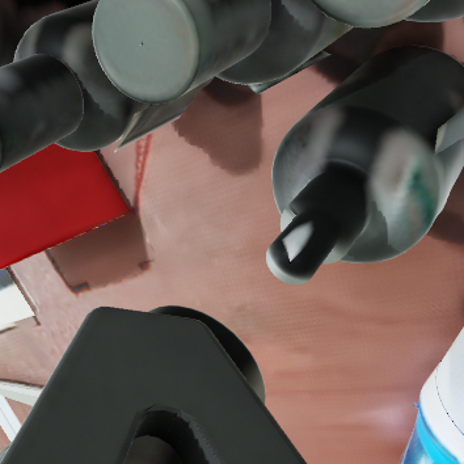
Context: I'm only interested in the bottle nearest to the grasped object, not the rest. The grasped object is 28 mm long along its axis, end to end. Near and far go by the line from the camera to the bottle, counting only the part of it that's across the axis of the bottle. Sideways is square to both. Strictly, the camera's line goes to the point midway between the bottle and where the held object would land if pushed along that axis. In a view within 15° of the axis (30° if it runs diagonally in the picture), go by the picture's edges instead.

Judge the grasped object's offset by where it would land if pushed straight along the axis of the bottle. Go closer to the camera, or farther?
Farther.
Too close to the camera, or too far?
Too close.
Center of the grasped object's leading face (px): [197, 369]
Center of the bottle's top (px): [289, 262]
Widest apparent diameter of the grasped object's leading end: 156 px
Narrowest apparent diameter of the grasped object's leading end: 99 px
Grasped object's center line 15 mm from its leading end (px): [135, 443]
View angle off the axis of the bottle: 39°
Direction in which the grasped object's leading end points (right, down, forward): [0.53, -0.42, 0.74]
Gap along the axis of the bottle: 33 mm
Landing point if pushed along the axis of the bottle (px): [293, 252]
